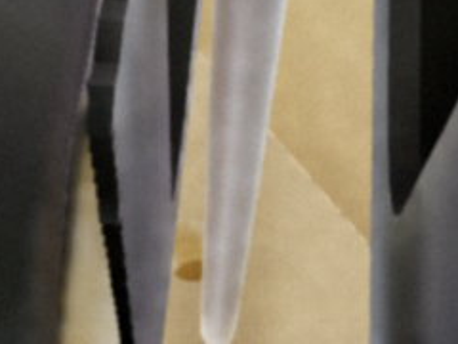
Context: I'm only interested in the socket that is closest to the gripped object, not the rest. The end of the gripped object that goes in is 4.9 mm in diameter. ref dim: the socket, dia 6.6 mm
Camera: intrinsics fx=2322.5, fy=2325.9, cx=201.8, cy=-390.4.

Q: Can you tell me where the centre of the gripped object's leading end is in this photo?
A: x=217, y=332
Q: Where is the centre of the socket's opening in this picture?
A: x=193, y=250
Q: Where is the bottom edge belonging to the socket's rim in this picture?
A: x=193, y=281
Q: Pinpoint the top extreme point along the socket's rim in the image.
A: x=193, y=220
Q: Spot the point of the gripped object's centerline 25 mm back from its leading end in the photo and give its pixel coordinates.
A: x=225, y=247
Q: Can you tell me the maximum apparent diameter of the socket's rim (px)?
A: 61
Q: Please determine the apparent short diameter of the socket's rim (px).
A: 59
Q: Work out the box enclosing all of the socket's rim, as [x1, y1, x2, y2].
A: [164, 220, 223, 281]
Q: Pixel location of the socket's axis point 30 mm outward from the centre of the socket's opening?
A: x=191, y=216
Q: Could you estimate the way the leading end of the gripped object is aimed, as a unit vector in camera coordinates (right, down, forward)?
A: [-0.03, 0.58, 0.81]
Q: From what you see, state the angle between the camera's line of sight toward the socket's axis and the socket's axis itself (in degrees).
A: 6.4
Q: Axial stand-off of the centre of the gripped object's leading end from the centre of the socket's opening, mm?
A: Unclear when looking along the axis: probably 0 to 19 mm. A side view would help.
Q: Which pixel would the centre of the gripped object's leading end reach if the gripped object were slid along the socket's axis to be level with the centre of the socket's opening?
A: x=217, y=337
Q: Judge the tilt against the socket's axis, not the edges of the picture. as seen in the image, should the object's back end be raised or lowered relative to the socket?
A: it should be lowered.
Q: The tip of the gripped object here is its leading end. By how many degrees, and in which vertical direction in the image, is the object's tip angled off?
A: 13.9° down
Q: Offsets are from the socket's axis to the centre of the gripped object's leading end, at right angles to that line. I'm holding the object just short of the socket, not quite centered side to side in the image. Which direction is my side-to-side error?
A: Rightward.
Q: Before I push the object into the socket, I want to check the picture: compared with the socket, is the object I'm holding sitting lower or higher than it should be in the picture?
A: lower
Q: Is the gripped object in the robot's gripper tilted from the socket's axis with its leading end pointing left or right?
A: Left
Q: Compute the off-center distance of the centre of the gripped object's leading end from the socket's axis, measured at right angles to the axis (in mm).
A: 9.6
